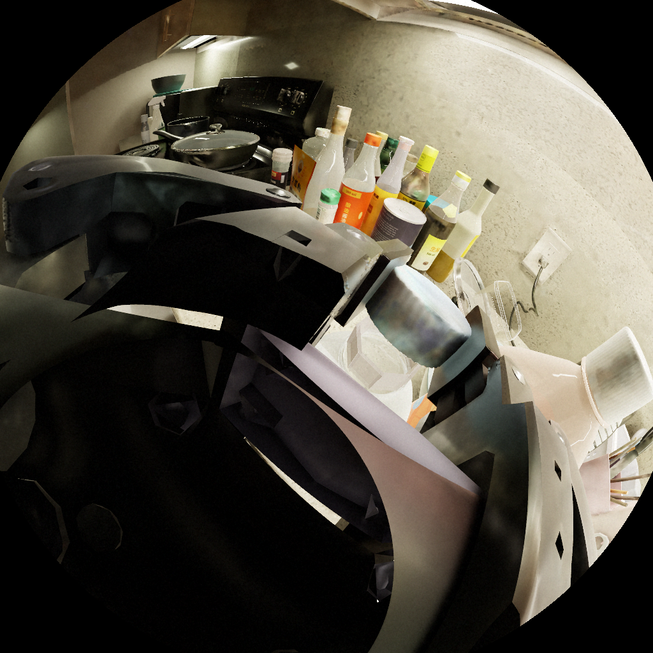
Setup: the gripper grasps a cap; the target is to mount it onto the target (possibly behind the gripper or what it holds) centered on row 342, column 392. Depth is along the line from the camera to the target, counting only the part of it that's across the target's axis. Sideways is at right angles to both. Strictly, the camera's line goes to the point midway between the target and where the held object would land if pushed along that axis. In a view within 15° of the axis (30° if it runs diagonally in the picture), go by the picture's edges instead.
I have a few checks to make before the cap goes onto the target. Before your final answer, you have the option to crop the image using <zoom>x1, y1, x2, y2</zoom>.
<zoom>310, 280, 460, 430</zoom>
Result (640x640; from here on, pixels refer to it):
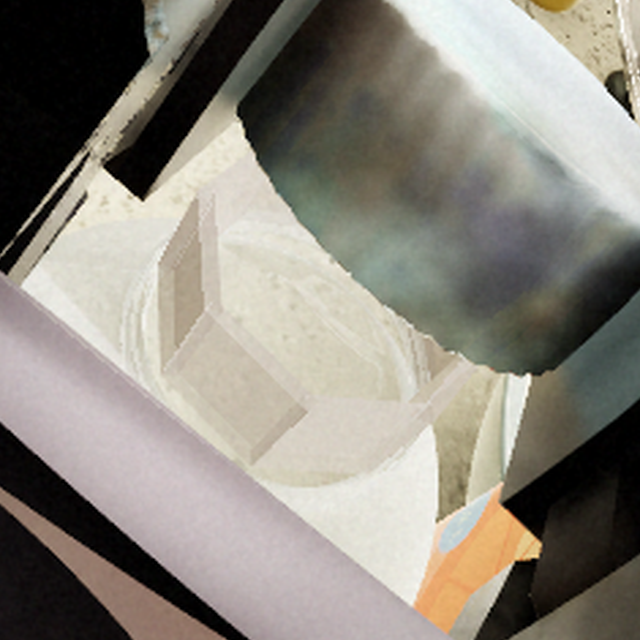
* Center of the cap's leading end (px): [409, 206]
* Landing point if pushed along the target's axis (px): [370, 254]
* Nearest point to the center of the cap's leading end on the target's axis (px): [392, 220]
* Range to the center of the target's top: 8.2 cm
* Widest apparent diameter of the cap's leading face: 434 px
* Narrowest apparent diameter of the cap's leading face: 160 px
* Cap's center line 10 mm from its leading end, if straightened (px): [474, 123]
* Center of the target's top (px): [353, 268]
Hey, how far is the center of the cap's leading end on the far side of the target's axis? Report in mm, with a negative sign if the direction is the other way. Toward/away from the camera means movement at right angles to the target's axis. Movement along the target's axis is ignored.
2
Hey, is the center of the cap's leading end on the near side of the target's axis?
No
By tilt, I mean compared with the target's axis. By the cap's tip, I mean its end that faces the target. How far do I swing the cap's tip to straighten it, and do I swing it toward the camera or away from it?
23°, away from the camera
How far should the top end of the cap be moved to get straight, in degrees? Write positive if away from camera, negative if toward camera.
-23°
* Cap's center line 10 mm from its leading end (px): [496, 109]
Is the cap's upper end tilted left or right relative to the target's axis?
Right
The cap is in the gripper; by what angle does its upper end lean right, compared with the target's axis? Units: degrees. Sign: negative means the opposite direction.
3
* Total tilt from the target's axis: 23°
